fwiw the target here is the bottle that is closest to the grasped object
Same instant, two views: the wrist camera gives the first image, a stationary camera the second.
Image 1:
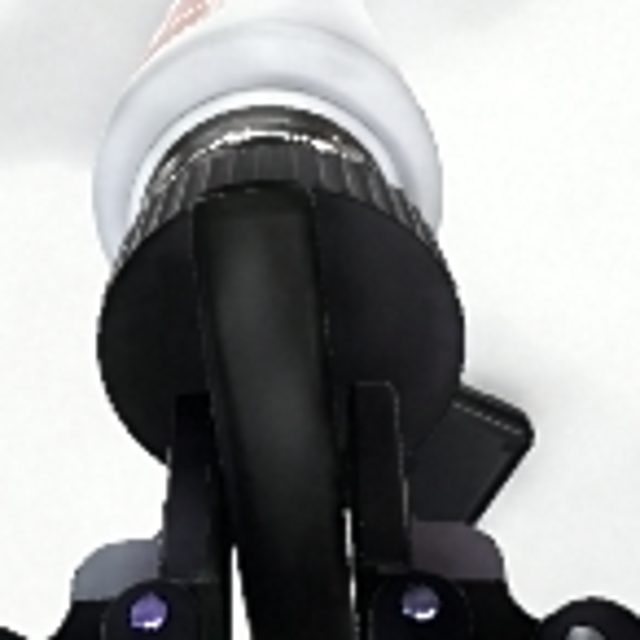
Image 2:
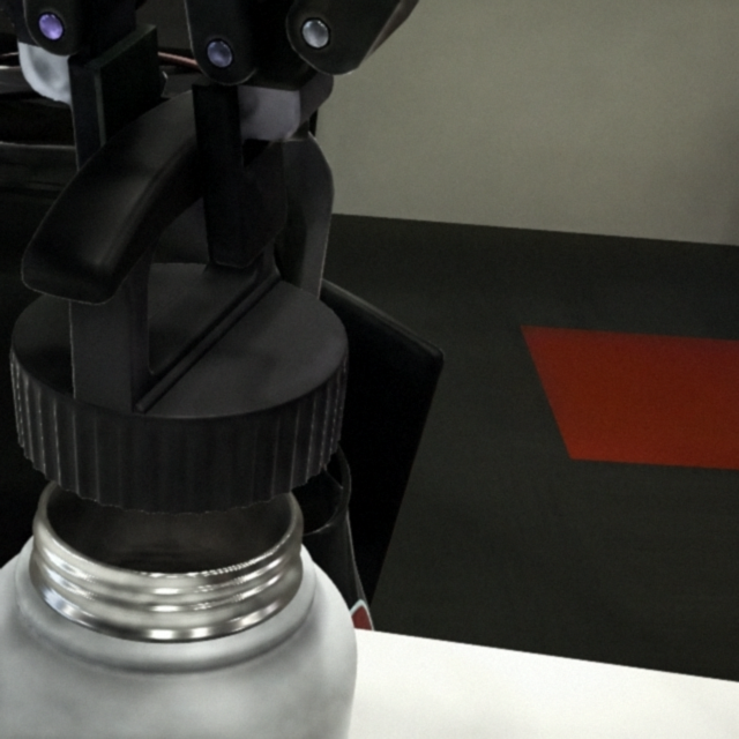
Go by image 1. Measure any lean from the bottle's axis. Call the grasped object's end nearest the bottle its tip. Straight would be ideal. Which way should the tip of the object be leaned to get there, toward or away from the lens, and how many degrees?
Away from the lens, 4°
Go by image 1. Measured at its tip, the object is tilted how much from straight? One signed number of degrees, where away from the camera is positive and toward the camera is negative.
-4°
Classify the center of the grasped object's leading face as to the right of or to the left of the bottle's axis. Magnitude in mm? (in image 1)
2.5 mm right
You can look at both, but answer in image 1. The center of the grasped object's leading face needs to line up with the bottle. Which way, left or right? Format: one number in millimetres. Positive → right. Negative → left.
-2.5
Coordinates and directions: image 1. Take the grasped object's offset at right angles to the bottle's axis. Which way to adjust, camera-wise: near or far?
Near.
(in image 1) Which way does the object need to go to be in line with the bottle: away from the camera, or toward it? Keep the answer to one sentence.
It needs to go toward the camera.
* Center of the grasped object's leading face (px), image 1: (279, 300)
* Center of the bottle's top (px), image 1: (266, 256)
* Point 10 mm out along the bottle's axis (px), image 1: (266, 273)
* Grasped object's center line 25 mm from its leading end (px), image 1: (281, 366)
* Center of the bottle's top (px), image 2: (170, 504)
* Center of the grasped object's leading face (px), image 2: (181, 424)
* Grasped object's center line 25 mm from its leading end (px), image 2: (182, 320)
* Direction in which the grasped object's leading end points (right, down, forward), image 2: [-0.07, 0.87, 0.48]
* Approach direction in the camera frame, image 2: [-0.10, 0.90, 0.42]
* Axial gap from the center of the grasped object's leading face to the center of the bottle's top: 21.1 mm
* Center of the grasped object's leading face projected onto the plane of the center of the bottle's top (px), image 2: (177, 509)
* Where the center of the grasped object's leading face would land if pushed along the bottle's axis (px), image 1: (277, 261)
